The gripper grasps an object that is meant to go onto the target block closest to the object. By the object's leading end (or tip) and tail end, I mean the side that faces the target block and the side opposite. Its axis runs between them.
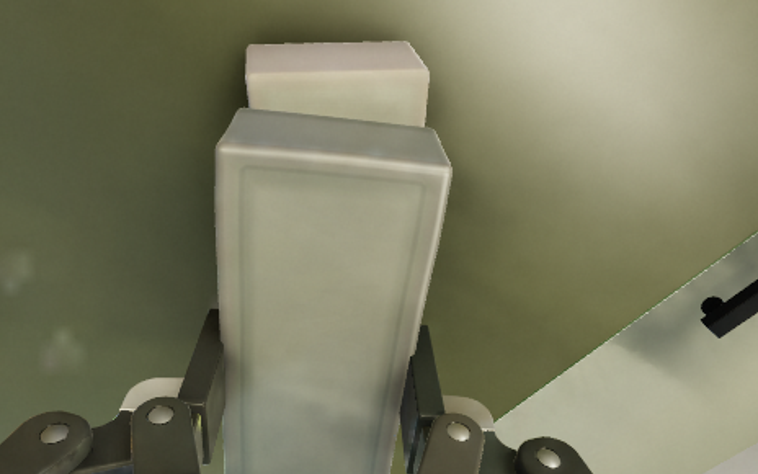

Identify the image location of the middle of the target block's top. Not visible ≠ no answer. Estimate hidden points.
[342, 262]

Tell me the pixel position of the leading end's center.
[320, 318]

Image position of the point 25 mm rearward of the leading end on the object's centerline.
[317, 371]

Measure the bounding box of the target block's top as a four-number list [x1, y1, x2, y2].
[246, 71, 433, 391]

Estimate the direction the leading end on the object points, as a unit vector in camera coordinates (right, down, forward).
[-0.04, -0.56, 0.83]

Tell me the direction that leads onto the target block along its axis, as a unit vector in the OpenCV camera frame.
[-0.16, -0.64, 0.75]

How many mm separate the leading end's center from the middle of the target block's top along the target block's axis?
19.2 mm

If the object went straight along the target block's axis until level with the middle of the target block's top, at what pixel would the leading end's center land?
[314, 280]

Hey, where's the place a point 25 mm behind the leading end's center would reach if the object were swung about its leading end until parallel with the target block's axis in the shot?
[328, 377]

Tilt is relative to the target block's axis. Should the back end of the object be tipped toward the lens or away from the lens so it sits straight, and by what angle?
Away from the lens, 7°

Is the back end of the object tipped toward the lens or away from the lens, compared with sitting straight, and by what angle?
Toward the lens, 7°

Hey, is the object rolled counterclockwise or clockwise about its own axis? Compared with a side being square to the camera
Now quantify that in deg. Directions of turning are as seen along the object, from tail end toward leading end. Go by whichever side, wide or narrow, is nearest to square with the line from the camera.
clockwise, 2 degrees

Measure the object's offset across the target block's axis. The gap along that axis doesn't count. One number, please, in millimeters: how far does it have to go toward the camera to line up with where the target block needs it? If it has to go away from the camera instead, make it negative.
+5.3 mm

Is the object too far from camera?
Yes

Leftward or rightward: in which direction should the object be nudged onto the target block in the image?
Rightward

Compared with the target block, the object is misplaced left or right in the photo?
Left

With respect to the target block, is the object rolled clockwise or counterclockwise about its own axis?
clockwise

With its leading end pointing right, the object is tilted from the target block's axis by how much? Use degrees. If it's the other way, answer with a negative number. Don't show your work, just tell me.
6
